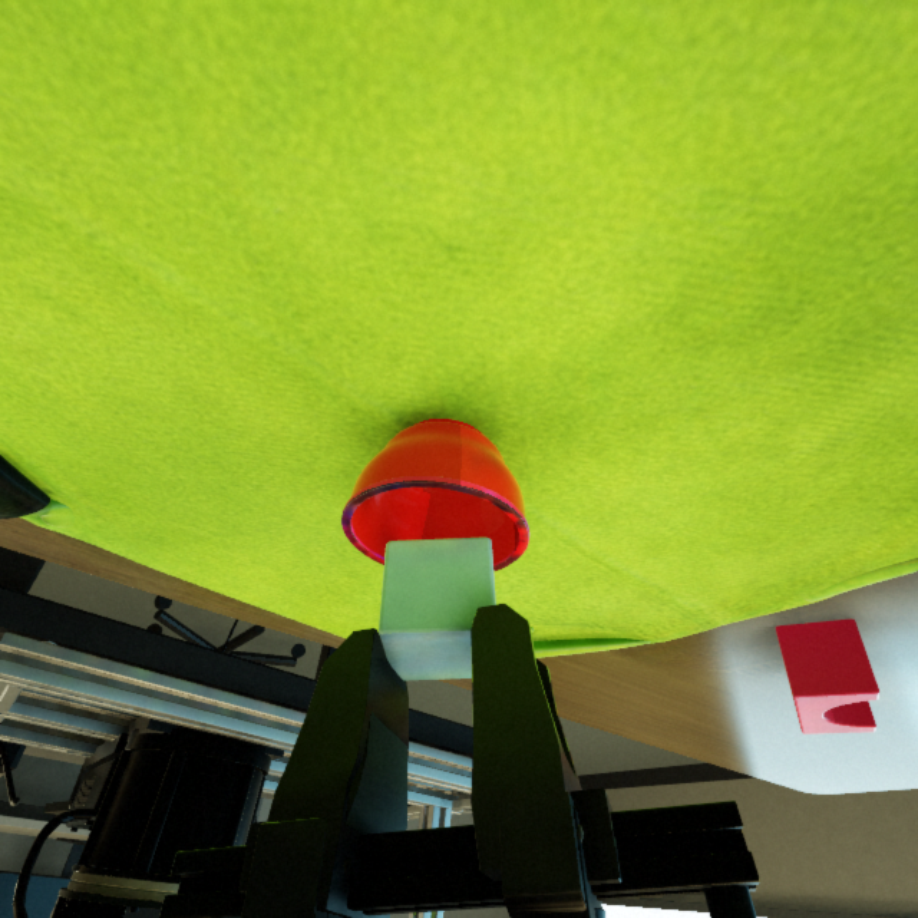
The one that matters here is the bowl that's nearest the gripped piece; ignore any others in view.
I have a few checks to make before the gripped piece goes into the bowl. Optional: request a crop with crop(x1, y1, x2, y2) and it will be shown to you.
crop(260, 360, 650, 750)
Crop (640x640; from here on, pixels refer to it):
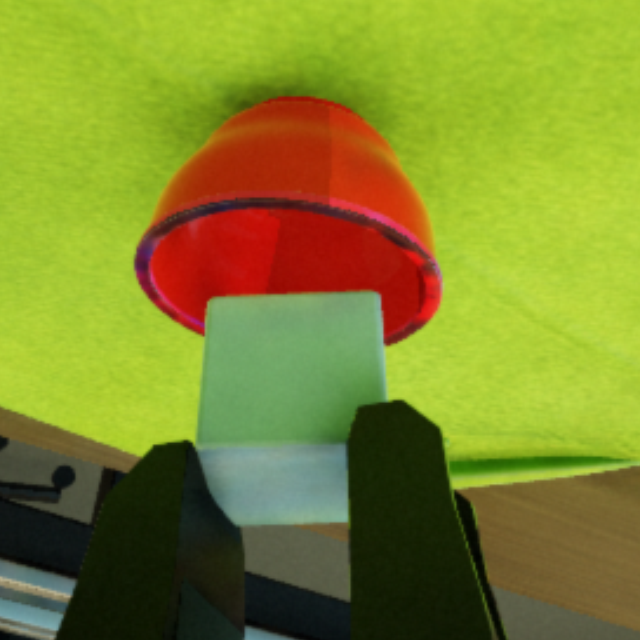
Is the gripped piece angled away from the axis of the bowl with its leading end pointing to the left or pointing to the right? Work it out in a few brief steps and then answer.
Leading end at (298, 337)
20 mm back along its center line: (298, 463)
If it were straight, that would be at (283, 469)
The difference has a component of 13.1 px to the right
At about 7.39 px/mm, that's 13.1 / 7.39 = 1.8 mm
Its back end leans asin(1.8 / 20) = 5° that way, so its leading end points to the left
=> left
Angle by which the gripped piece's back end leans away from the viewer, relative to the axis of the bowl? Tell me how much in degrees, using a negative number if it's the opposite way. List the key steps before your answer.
If it were straight, the gripped piece would be seen about 63° from end-on
It's seen about 56° from end-on
Its back end leans 63 - 56 = 7° toward the viewer, so its leading end points away from the viewer
=> -7
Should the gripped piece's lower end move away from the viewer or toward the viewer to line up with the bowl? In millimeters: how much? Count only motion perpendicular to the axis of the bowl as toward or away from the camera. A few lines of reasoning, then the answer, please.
Leading end at (298, 337), bowl at (287, 289)
Gap along the axis ≈ 7.8 mm
Pushed straight in, it lands at (303, 291)
Its miss has a component of 0.7 px away from the viewer
Scale that way ≈ 3.24 px/mm
Offset = 0.7 / 3.24 = 0.2 mm
=> 0.2 mm toward
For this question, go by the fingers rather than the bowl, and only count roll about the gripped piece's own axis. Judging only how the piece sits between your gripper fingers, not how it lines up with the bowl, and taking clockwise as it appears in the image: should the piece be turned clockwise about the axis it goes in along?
No
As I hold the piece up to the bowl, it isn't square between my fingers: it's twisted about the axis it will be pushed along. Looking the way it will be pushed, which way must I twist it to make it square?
Counterclockwise
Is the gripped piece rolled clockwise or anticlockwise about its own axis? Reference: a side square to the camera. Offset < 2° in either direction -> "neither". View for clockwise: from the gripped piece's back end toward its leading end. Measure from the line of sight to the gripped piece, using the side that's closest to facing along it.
anticlockwise
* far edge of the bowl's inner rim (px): (281, 350)
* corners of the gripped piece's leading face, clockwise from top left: (206, 294), (380, 287), (380, 375), (226, 381)
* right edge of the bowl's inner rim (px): (425, 304)
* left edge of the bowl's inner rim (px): (149, 273)
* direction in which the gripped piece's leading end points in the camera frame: [-0.02, -0.72, 0.69]
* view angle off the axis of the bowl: 60°
